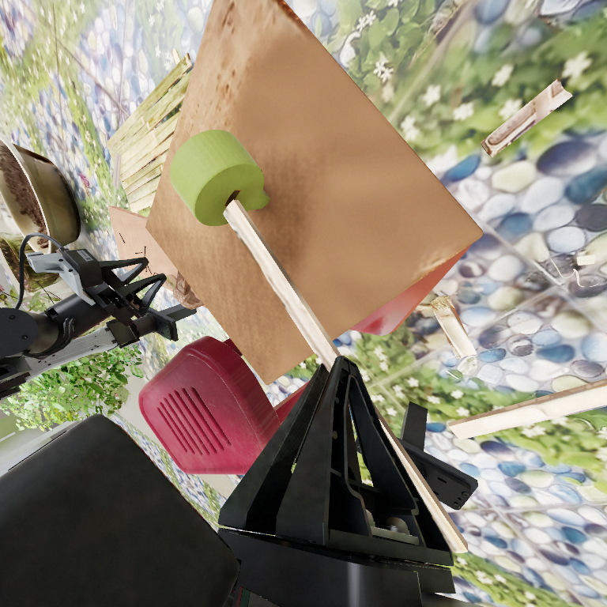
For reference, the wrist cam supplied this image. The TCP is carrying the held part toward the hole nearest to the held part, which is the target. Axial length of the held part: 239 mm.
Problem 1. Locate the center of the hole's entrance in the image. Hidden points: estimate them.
[231, 198]
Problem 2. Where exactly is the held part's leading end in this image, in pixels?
[229, 207]
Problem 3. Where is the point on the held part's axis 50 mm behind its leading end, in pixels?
[274, 274]
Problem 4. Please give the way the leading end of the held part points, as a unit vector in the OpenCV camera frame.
[-0.55, -0.83, 0.04]
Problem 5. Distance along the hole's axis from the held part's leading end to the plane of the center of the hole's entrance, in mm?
6 mm
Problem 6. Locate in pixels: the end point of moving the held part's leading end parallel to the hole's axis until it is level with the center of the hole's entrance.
[224, 199]
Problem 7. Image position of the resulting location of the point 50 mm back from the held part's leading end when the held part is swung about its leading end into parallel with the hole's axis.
[278, 271]
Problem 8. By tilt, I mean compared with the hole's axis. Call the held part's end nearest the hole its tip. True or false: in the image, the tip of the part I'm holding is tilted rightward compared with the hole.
True
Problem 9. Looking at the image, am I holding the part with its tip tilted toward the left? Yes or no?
No
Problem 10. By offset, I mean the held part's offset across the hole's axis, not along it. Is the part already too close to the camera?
Yes
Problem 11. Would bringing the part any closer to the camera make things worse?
Yes
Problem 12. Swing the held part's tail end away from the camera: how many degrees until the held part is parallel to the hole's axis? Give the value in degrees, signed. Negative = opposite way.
0
